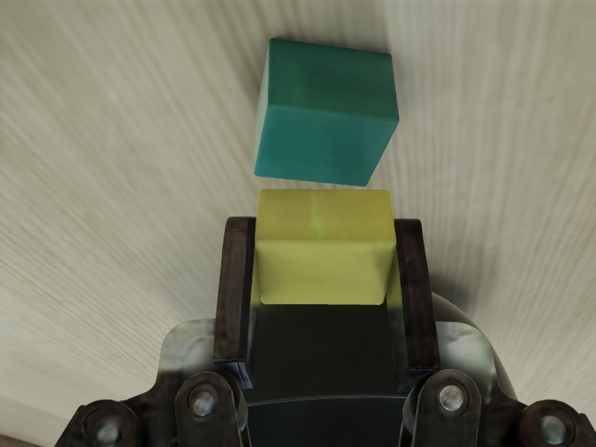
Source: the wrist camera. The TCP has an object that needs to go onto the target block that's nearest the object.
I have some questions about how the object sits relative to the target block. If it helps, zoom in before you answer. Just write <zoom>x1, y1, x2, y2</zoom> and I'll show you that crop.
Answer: <zoom>240, 30, 500, 290</zoom>
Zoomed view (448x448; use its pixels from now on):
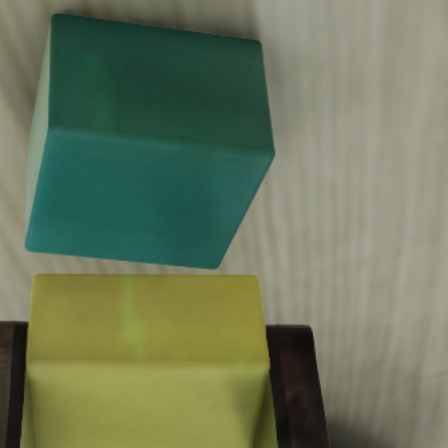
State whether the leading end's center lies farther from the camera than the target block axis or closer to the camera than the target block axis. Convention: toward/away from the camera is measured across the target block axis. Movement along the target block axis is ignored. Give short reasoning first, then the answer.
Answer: Leading end at (142, 331), target block at (142, 208)
Gap along the axis ≈ 20.3 mm
Pushed straight on, it lands at (139, 223)
Its miss has a component of 14.9 px farther from the camera
Scale that way ≈ 3.72 px/mm
Offset = 14.9 / 3.72 = 4.0 mm
Answer: farther
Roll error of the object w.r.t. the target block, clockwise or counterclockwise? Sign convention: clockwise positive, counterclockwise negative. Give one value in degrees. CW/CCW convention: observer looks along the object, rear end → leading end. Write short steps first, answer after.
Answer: Across its leading end, its midline runs from (36, 331) to (248, 332)
Matched to the target block, that would run from (37, 319) to (245, 343)
So it's rolled about 10° counterclockwise
Answer: -10
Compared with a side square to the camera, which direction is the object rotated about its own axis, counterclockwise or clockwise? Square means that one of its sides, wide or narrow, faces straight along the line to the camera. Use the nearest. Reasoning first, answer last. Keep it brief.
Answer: Across its leading end, its midline runs from (36, 331) to (248, 332)
Square to the camera, that would run from (37, 334) to (249, 329)
So it's rolled about 3° clockwise
Answer: clockwise
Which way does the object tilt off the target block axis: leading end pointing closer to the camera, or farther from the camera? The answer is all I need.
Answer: farther
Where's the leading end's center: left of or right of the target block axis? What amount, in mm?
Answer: left, 0.5 mm
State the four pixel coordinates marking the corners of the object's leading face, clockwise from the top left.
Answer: (31, 269), (260, 271), (239, 384), (41, 383)
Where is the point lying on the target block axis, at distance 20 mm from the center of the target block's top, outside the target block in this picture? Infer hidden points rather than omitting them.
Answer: (145, 316)
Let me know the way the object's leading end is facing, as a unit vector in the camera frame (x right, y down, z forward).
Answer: [0.01, -0.79, 0.62]
